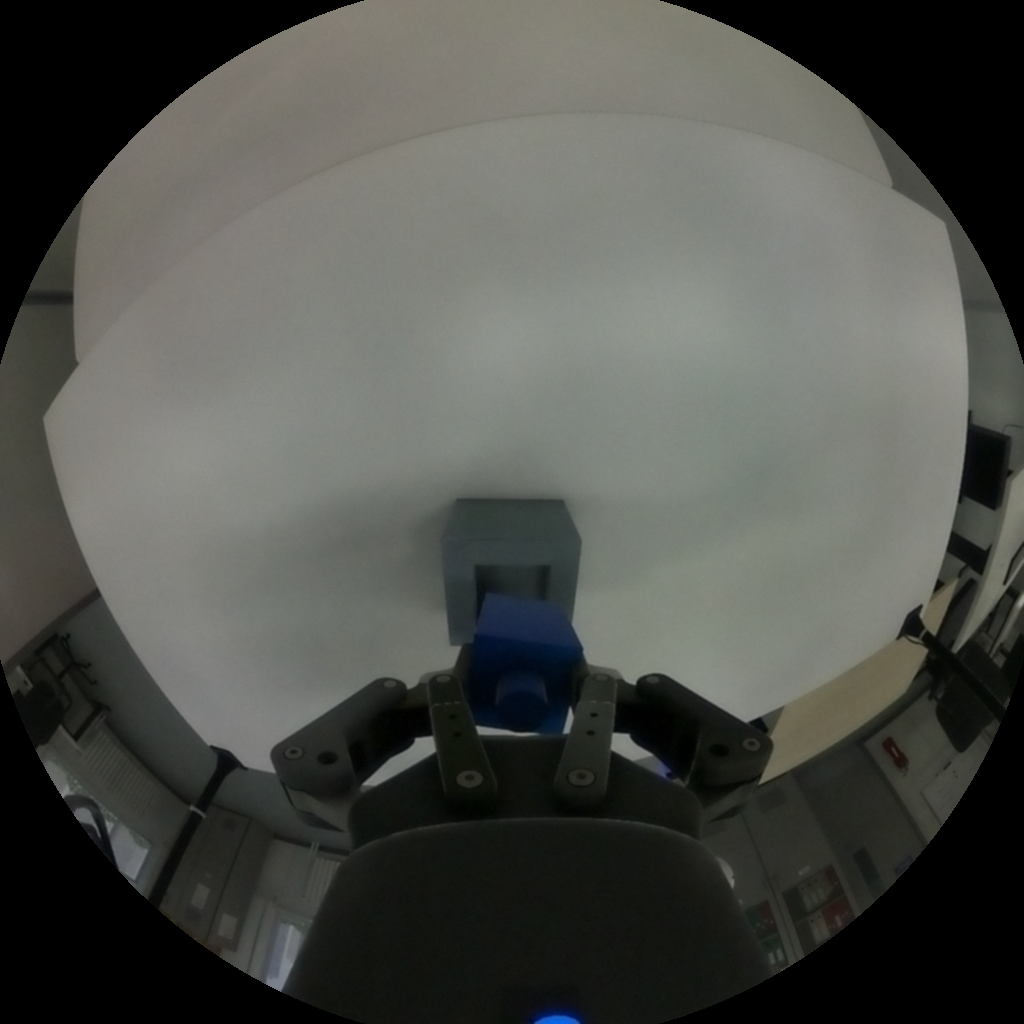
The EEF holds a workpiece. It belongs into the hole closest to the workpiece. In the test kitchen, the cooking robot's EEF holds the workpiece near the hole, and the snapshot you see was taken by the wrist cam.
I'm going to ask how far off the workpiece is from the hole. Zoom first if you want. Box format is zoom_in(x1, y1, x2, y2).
zoom_in(360, 490, 700, 830)
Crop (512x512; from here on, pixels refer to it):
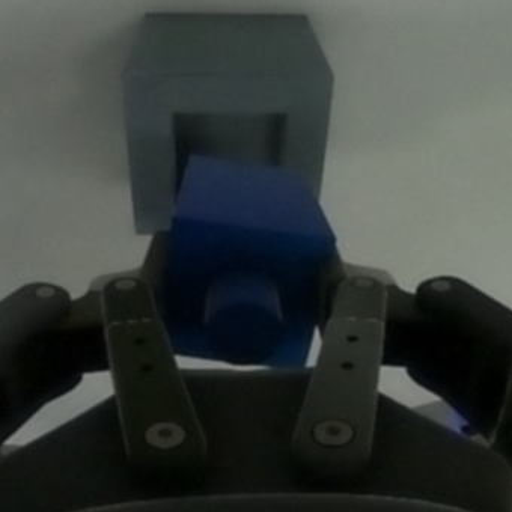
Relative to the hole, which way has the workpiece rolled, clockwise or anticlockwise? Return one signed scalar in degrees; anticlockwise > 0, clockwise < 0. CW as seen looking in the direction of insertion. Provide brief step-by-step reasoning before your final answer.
Across its leading end, its midline runs from [182, 207] to [294, 223]
Matched to the hole, that would run from [182, 214] to [294, 216]
So it's rolled about 8° clockwise
So: -8
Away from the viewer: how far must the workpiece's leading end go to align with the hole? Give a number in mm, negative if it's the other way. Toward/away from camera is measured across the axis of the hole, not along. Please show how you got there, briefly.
Leading end at [238, 216], hole at [228, 162]
Gap along the axis ≈ 39.1 mm
Pushed straight in, it lands at [235, 161]
Its miss has a component of 0.4 px toward the viewer
Scale that way ≈ 1.82 px/mm
Offset = 0.4 / 1.82 = 0.2 mm
So: 0.2
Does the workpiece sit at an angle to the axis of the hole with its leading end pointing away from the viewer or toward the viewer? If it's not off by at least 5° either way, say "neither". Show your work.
If it were straight, the workpiece would be seen about 40° from end-on
It's seen about 20° from end-on
Its rear end leans 40 - 20 = 20° toward the viewer, so its leading end points away from the viewer
So: away
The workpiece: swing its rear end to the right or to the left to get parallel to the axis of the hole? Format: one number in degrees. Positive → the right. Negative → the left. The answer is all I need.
0
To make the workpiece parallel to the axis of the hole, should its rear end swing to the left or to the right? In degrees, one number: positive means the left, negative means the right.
0
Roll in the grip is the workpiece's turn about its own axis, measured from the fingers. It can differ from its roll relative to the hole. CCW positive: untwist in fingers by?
+9°
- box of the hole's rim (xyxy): [169, 112, 288, 205]
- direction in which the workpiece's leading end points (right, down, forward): [0.00, -0.02, 1.00]
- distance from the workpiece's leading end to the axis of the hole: 3.5 mm
